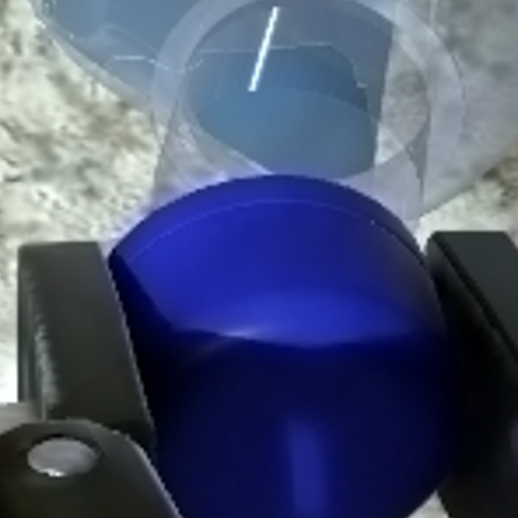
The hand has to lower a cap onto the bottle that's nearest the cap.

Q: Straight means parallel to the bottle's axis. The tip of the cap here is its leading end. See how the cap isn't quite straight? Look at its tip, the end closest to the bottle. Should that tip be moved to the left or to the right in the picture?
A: Right
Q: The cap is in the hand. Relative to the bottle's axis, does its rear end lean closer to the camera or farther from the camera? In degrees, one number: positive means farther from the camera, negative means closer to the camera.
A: -4
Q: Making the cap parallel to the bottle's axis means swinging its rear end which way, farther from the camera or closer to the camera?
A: Farther
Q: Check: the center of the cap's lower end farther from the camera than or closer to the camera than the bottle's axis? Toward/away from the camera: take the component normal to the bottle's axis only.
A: Farther
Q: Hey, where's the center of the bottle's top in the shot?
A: (283, 199)
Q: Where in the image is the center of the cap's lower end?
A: (256, 311)
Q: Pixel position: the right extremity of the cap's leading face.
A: (426, 314)
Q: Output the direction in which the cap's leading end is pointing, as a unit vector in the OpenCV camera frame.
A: [-0.04, -0.59, 0.80]
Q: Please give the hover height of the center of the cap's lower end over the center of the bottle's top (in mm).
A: 12.2
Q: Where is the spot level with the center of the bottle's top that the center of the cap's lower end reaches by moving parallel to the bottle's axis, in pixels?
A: (272, 225)
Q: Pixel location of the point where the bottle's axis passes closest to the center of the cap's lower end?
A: (267, 284)
